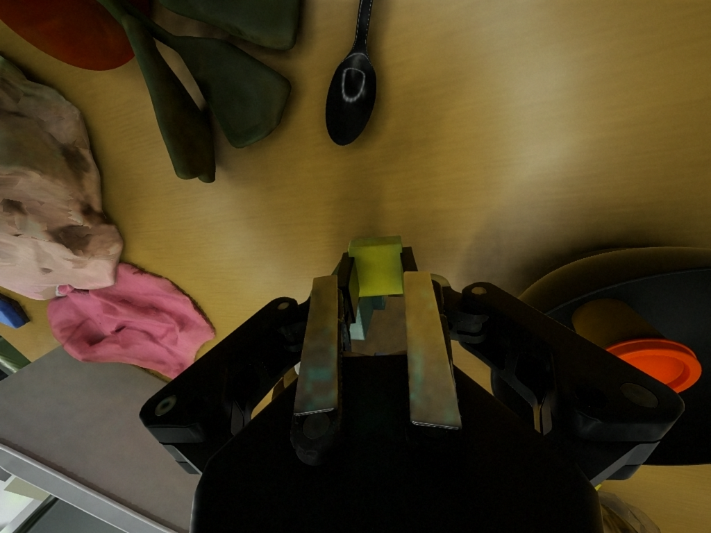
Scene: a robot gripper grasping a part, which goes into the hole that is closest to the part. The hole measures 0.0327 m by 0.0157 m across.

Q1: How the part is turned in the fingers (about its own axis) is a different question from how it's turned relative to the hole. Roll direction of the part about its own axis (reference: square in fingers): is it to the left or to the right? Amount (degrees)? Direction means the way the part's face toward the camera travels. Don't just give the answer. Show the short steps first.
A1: Across its leading end, its midline runs from (357, 292) to (404, 289)
Square in the fingers, that would run from (357, 292) to (404, 288)
So it's rolled about 1° to the left
Answer: left, 1°
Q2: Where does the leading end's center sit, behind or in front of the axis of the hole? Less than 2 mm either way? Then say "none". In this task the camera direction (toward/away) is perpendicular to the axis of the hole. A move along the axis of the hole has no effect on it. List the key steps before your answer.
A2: Leading end at (380, 290), hole at (395, 362)
Gap along the axis ≈ 60.7 mm
Pushed straight in, it lands at (389, 359)
Its miss has a component of 3.3 px away from the viewer
Scale that way ≈ 1.15 px/mm
Offset = 3.3 / 1.15 = 2.9 mm
Answer: behind
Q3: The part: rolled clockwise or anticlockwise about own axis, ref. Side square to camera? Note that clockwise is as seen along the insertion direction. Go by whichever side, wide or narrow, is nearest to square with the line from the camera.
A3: clockwise
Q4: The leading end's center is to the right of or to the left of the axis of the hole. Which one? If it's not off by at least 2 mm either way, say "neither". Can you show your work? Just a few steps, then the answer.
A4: Leading end at (380, 290), hole at (395, 362)
Gap along the axis ≈ 60.7 mm
Pushed straight in, it lands at (389, 359)
Its miss has a component of 4.7 px to the left
Scale that way ≈ 1.41 px/mm
Offset = 4.7 / 1.41 = 3.3 mm
Answer: left
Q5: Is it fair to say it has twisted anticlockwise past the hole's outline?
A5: Yes
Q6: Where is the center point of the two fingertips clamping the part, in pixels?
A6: (377, 265)
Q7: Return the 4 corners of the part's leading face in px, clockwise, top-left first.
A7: (357, 286), (403, 283), (404, 294), (356, 297)
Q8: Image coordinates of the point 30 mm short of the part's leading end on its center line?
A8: (374, 245)
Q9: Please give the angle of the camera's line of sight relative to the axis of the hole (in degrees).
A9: 40°
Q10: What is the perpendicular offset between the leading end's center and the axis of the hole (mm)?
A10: 4.4 mm
